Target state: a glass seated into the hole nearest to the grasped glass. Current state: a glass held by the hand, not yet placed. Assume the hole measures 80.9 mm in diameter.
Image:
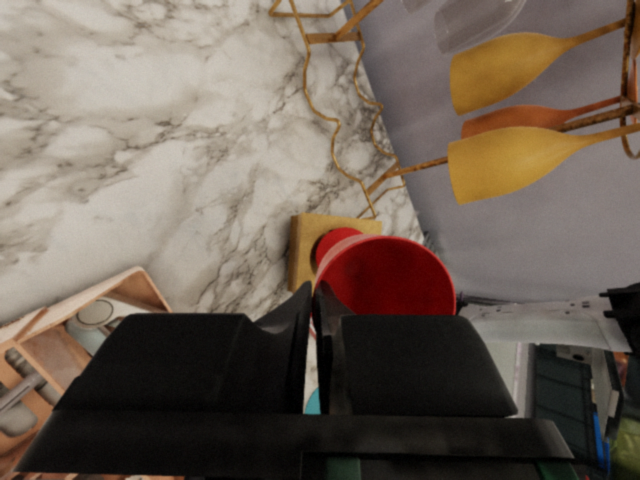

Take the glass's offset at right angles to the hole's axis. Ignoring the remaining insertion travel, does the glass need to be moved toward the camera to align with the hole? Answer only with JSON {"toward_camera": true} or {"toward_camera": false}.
{"toward_camera": true}
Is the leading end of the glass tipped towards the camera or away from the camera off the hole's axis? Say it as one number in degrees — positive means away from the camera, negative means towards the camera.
10
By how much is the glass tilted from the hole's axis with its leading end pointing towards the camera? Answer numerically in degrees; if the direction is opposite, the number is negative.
-10
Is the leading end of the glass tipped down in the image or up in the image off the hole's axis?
Up
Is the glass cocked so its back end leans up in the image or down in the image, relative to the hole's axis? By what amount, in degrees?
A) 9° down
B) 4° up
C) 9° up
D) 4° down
A
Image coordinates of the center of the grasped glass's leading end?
(344,256)
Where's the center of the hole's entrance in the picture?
(339,258)
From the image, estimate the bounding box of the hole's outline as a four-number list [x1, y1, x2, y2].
[309, 228, 366, 288]
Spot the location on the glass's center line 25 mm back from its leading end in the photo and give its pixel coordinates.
(347,260)
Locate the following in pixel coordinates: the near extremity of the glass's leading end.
(316,248)
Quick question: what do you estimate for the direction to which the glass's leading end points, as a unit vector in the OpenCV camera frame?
[-0.03, -0.11, 0.99]
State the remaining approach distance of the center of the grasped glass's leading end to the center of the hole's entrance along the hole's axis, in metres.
Hard to tell from this far: roughly 0.0050 to 0.0370 m. A closer look would help.
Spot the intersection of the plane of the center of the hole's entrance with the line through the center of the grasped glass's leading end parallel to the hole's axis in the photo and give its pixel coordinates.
(342,255)
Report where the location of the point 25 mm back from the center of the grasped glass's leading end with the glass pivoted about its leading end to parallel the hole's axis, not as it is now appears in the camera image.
(351,258)
